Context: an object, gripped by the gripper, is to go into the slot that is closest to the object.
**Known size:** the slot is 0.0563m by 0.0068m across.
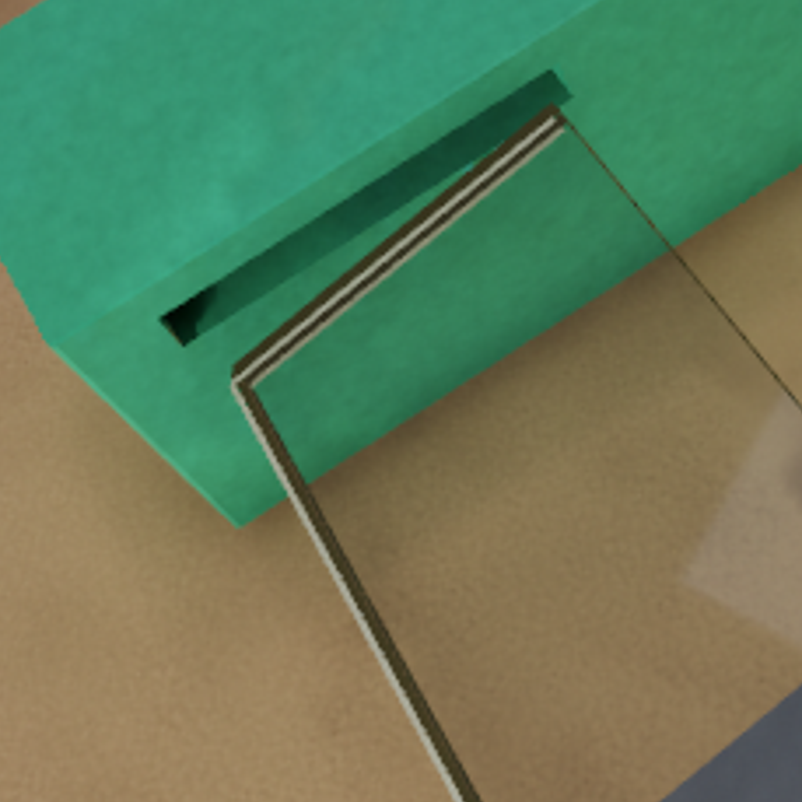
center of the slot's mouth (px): (369, 205)
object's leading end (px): (390, 239)
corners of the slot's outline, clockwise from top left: (157, 318), (558, 62), (573, 97), (182, 347)
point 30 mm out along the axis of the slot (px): (487, 381)
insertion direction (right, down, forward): [-0.53, -0.75, 0.41]
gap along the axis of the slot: 6 mm
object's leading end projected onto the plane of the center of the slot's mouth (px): (369, 207)
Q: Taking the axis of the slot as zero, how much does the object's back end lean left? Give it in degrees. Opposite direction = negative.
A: 0.1
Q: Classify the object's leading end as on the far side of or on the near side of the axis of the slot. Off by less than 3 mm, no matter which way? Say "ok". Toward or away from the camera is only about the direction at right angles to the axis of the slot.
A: ok
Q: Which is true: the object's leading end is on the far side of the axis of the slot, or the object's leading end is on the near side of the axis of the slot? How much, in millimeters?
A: 0 mm
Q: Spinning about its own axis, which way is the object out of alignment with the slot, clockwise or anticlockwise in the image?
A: It's out anticlockwise.
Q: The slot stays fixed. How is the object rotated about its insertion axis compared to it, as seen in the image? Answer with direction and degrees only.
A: counterclockwise 10.6 degrees
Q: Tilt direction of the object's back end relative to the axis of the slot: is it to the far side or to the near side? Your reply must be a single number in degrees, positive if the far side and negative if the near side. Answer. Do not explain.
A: -7.9
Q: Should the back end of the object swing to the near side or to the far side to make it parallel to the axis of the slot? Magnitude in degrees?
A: far side, 7.9°
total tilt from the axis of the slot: 7.9°
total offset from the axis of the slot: 0 mm
